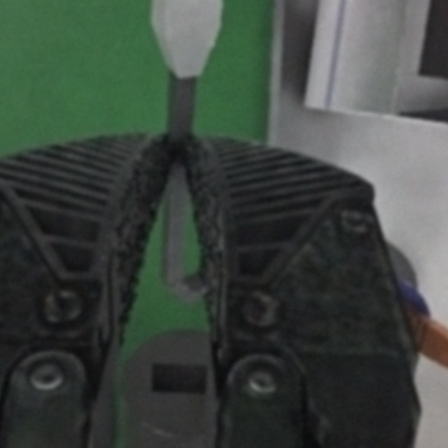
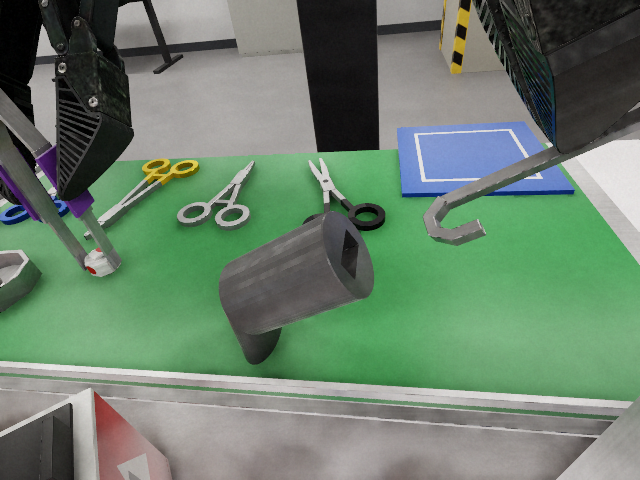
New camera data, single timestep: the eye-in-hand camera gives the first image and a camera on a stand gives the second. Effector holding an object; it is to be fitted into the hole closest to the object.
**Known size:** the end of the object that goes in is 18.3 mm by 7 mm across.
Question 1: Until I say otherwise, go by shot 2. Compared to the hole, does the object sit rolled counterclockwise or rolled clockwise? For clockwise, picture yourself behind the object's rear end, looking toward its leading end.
Counterclockwise
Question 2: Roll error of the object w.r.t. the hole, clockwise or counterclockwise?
Counterclockwise
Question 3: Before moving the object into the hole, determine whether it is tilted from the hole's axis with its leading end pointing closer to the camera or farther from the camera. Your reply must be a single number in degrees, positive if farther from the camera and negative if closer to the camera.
0
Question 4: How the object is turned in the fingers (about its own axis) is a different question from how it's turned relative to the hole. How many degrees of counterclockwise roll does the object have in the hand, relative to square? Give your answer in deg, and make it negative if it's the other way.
26
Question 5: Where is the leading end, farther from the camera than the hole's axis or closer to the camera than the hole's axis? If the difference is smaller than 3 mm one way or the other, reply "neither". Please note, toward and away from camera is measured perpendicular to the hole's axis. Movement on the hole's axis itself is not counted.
neither
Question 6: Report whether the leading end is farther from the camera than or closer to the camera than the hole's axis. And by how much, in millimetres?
2.3 mm farther
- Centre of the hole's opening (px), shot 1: [187, 378]
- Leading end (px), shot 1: [194, 292]
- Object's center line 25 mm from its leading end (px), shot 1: [200, 222]
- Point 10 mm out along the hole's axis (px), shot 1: [189, 356]
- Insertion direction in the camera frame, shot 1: [-0.10, 0.80, 0.59]
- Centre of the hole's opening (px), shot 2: [350, 253]
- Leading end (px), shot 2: [428, 228]
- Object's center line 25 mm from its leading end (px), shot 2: [498, 200]
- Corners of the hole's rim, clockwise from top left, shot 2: [345, 228], [358, 244], [355, 280], [340, 264]
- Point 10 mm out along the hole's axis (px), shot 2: [371, 244]
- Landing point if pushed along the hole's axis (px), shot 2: [355, 258]
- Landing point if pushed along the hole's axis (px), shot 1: [187, 368]
